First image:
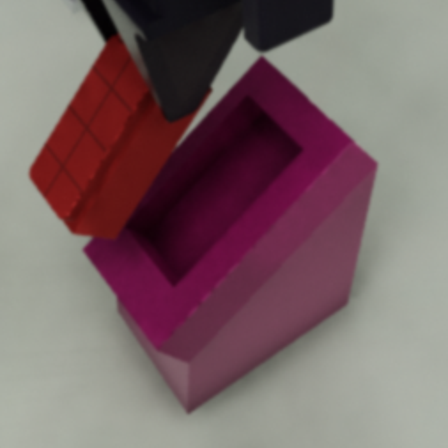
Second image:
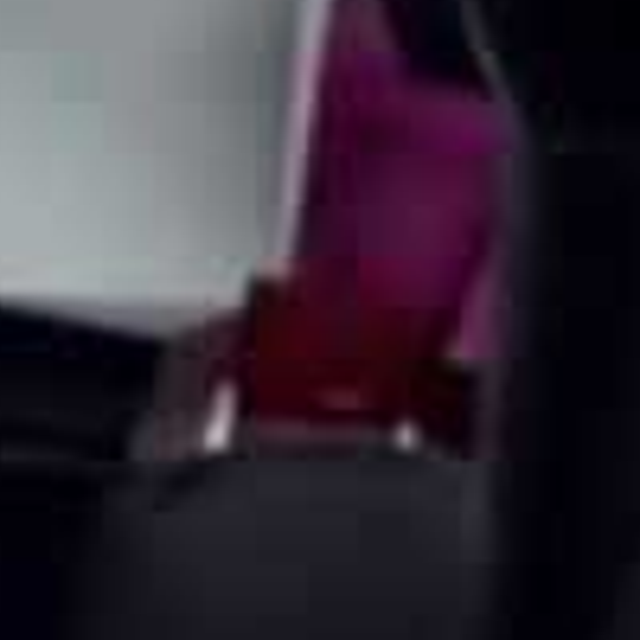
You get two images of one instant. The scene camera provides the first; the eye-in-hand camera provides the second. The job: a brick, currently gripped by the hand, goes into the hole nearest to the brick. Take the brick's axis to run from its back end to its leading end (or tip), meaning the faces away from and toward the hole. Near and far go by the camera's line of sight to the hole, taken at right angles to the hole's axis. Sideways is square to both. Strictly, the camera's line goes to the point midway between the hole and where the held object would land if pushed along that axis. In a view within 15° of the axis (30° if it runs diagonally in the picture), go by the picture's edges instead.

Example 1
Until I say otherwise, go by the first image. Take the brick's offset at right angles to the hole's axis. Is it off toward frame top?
Yes
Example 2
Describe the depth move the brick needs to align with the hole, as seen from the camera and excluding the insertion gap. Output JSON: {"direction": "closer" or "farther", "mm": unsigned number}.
{"direction": "closer", "mm": 15}
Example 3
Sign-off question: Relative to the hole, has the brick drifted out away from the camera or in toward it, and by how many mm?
Out away from the camera, 15 mm
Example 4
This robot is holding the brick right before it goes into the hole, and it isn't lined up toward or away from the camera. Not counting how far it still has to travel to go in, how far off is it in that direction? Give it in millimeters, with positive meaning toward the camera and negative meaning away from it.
-15 mm
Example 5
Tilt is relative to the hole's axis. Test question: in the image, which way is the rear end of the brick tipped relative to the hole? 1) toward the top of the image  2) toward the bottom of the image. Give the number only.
2
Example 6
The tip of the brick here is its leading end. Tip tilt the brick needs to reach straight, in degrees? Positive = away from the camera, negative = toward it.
+3°
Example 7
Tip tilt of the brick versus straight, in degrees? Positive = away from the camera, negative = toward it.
-3°
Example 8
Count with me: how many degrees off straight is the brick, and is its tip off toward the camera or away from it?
3 degrees, toward the camera.
